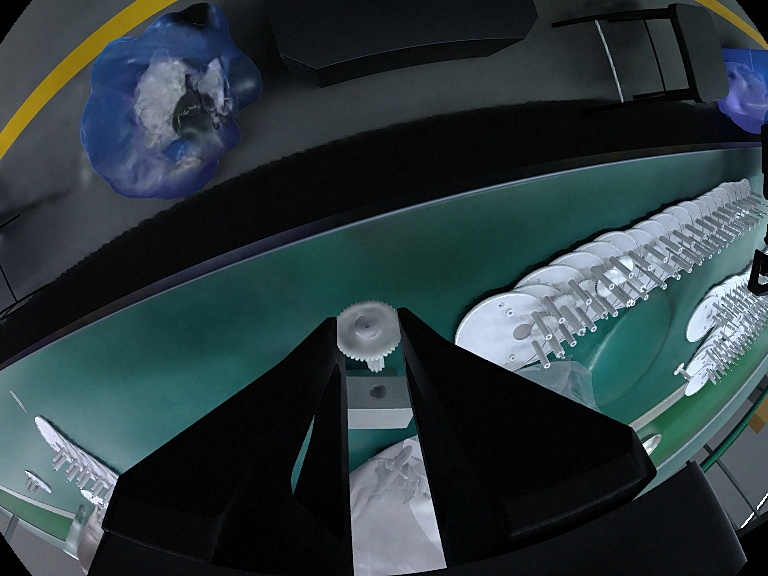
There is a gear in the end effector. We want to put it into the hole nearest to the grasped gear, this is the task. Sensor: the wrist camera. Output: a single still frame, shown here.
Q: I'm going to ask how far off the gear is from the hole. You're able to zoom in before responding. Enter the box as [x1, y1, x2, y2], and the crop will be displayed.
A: [280, 290, 450, 460]
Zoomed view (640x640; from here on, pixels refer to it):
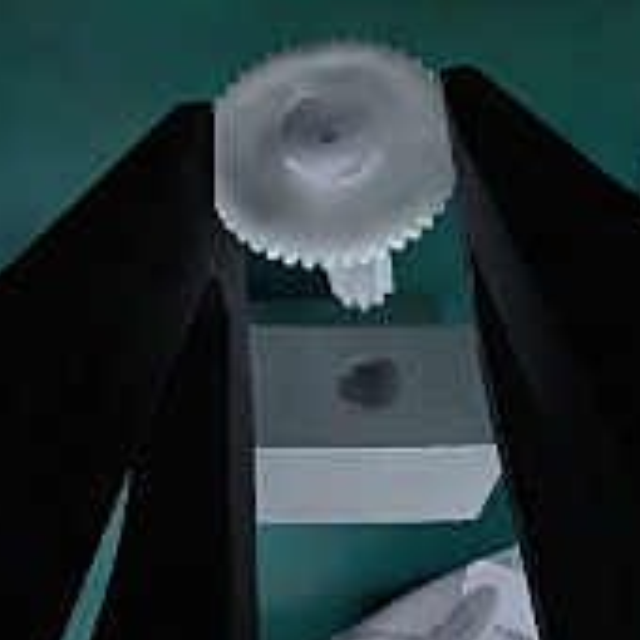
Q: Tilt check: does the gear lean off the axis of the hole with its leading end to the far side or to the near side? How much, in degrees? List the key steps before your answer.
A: Leading end at [363, 282]
20 mm back along its center line: [338, 179]
If it were straight, that would be at [380, 168]
The difference has a component of 16.6 px to the near side
At about 9.9 px/mm, that's 16.6 / 9.9 = 1.7 mm
Its back end leans asin(1.7 / 20) = 5° that way, so its leading end points to the far side
Final answer: far side, 5°
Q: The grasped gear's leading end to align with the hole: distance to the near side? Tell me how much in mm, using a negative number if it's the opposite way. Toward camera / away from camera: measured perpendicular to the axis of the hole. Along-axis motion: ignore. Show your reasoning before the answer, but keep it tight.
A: Leading end at [363, 282], hole at [369, 381]
Gap along the axis ≈ 34.1 mm
Pushed straight in, it lands at [342, 415]
Its miss has a component of 37.1 px to the near side
Scale that way ≈ 7.34 px/mm
Offset = 37.1 / 7.34 = 5.1 mm
Final answer: -5.1
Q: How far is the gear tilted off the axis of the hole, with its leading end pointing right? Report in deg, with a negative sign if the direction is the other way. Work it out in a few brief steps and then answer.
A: Leading end at [363, 282]
20 mm back along its center line: [338, 179]
If it were straight, that would be at [380, 168]
The difference has a component of 38.8 px left
At about 12.02 px/mm, that's 38.8 / 12.02 = 3.2 mm
Its back end leans asin(3.2 / 20) = 9° that way, so its leading end points right
Final answer: 9
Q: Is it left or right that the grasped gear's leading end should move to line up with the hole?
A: right
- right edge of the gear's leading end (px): [393, 286]
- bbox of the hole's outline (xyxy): [336, 352, 401, 411]
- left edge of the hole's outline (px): [336, 376]
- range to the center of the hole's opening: 14.9 cm
